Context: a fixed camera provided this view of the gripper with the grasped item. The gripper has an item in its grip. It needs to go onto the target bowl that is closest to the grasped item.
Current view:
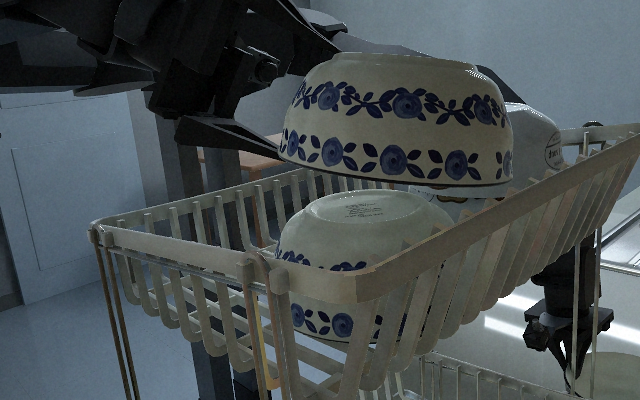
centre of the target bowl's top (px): (365, 204)
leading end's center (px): (392, 164)
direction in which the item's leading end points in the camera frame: [-0.09, 0.97, 0.21]
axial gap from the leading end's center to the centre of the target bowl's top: 33.0 mm
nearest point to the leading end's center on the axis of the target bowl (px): (362, 160)
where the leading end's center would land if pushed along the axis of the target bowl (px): (394, 211)

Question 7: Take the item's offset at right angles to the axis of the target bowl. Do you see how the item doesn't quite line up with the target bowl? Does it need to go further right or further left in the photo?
It needs to go further left.

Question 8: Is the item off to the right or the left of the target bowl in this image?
The right

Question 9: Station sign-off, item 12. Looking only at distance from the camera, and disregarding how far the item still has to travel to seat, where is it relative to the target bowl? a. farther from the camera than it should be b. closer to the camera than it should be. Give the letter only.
b

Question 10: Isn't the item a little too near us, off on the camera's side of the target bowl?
Yes

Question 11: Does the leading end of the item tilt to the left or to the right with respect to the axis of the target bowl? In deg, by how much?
9.2° left

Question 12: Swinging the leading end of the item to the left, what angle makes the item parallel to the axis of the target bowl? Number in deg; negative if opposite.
-9.2

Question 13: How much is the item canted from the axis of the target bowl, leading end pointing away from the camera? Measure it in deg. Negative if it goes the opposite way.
-4.3

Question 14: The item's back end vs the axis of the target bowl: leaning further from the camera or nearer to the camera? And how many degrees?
4.3° further
